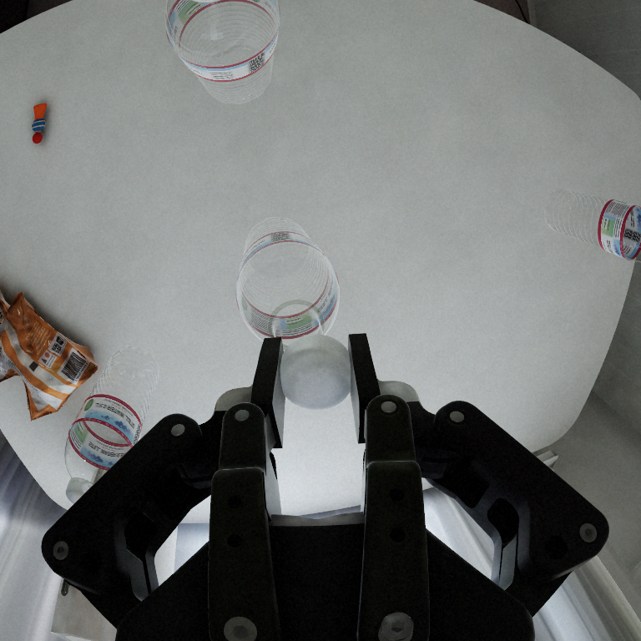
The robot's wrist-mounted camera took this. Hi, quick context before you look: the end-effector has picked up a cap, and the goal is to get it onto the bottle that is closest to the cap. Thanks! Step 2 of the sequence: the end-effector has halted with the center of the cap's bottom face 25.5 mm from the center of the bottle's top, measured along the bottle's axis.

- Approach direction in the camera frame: [-0.19, -0.43, 0.88]
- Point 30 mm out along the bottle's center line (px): (309, 373)
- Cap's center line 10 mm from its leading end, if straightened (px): (321, 381)
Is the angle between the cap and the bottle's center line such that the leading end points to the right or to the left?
Right
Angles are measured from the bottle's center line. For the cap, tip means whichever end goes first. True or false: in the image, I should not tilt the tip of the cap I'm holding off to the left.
False
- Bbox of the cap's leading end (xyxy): [280, 333, 352, 396]
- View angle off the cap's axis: 29°
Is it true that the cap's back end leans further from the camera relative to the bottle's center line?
No
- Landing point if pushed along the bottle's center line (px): (306, 336)
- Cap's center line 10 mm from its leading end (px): (316, 379)
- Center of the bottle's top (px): (299, 336)
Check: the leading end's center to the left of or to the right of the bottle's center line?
Right
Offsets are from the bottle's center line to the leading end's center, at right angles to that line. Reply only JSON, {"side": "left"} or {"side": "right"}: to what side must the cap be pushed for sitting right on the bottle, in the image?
{"side": "left"}
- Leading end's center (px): (316, 366)
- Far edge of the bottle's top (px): (305, 356)
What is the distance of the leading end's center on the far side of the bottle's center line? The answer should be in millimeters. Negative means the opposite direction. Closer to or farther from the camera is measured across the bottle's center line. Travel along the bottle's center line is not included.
1
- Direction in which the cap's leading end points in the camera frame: [-0.01, -0.36, 0.93]
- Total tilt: 11°
